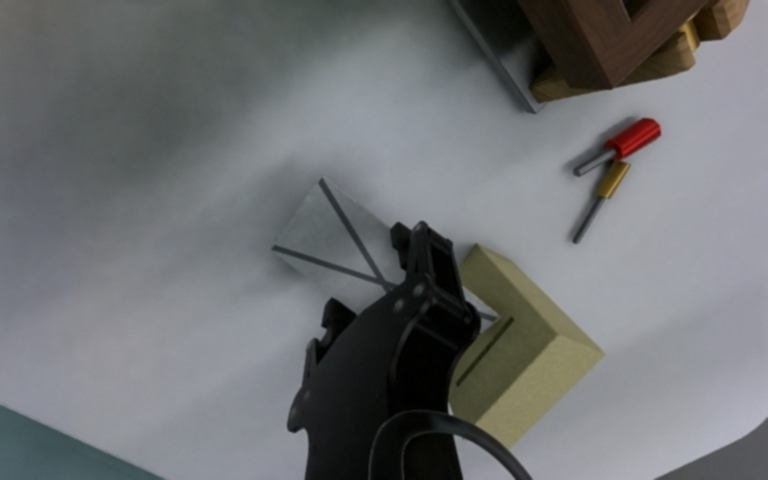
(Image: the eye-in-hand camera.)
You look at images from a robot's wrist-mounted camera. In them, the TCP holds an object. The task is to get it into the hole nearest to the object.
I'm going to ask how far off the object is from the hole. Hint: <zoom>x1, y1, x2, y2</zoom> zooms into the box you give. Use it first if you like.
<zoom>160, 20, 620, 480</zoom>
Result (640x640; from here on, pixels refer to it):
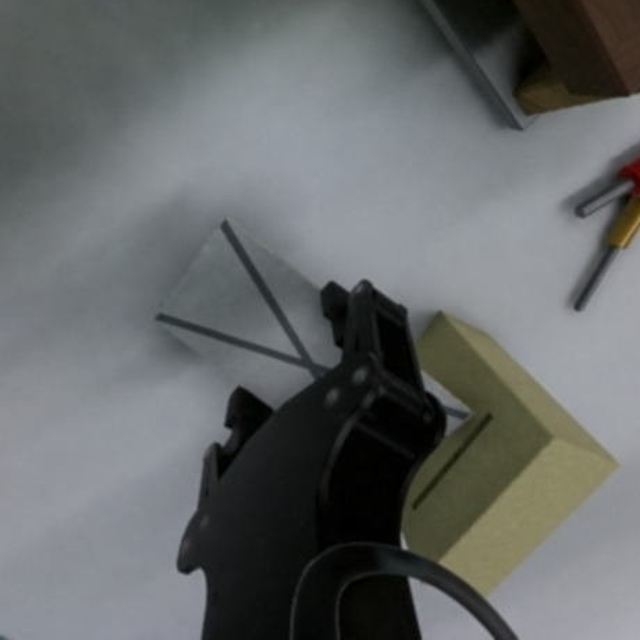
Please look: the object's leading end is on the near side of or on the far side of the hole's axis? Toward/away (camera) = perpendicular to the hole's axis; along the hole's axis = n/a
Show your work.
Leading end at [425, 452], hole at [450, 463]
Gap along the axis ≈ 9.8 mm
Pushed straight in, it lands at [443, 458]
Its miss has a component of 7.9 px to the far side
Scale that way ≈ 1.65 px/mm
Offset = 7.9 / 1.65 = 4.8 mm
So: Far side
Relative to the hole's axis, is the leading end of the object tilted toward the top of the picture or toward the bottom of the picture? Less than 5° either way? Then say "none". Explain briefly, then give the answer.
Leading end at [425, 452]
50 mm back along its center line: [335, 383]
If it were straight, that would be at [326, 418]
The difference has a component of 36.9 px toward the top of the picture
At about 2.52 px/mm, that's 36.9 / 2.52 = 14.6 mm
Its tail end leans asin(14.6 / 50) = 17° that way, so its leading end points toward the bottom of the picture
So: Down
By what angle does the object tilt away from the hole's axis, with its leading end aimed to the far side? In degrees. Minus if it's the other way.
-9
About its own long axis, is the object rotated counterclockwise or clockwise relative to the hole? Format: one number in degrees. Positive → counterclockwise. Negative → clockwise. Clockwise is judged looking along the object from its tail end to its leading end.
-5
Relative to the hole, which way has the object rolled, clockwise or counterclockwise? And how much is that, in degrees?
5° clockwise
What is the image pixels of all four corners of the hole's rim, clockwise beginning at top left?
[489, 411], [493, 417], [414, 511], [411, 504]
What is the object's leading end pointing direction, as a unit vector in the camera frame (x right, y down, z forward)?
[0.78, 0.61, 0.12]
